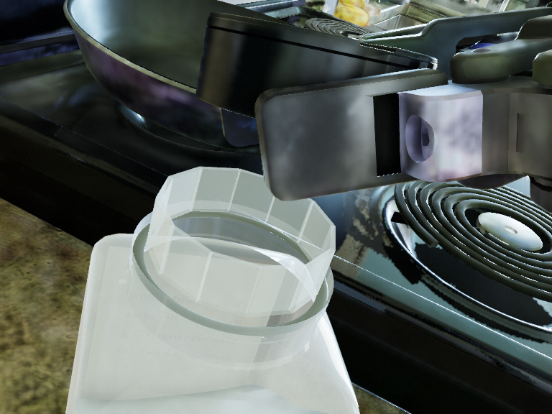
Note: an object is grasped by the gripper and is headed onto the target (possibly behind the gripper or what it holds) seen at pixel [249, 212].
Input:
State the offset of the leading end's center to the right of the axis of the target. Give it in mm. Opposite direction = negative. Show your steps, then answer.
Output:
Leading end at [306, 116], target at [249, 212]
Gap along the axis ≈ 28.7 mm
Pushed straight on, it lands at [274, 213]
Its miss has a component of 24.2 px to the right
Scale that way ≈ 3.76 px/mm
Offset = 24.2 / 3.76 = 6.4 mm
Answer: +6.4
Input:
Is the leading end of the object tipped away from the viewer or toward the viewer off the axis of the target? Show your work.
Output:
Leading end at [306, 116]
10 mm back along its center line: [315, 75]
If it were straight, that would be at [319, 78]
The difference has a component of 2.5 px away from the viewer
At about 1.13 px/mm, that's 2.5 / 1.13 = 2.2 mm
Its upper end leans asin(2.2 / 10) = 13° that way, so its leading end points toward the viewer
Answer: toward
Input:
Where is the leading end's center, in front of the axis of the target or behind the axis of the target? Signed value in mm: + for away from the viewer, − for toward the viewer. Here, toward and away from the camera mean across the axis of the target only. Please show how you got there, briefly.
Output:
Leading end at [306, 116], target at [249, 212]
Gap along the axis ≈ 28.7 mm
Pushed straight on, it lands at [274, 213]
Its miss has a component of 6.7 px away from the viewer
Scale that way ≈ 1.83 px/mm
Offset = 6.7 / 1.83 = 3.7 mm
Answer: +3.7
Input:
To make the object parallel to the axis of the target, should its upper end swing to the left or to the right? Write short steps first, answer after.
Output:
Leading end at [306, 116]
10 mm back along its center line: [315, 75]
If it were straight, that would be at [319, 78]
The difference has a component of 4.4 px to the left
At about 4.16 px/mm, that's 4.4 / 4.16 = 1.1 mm
Its upper end leans asin(1.1 / 10) = 6° that way, so its leading end points to the right
Answer: right
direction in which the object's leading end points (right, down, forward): [-0.20, 0.95, 0.26]
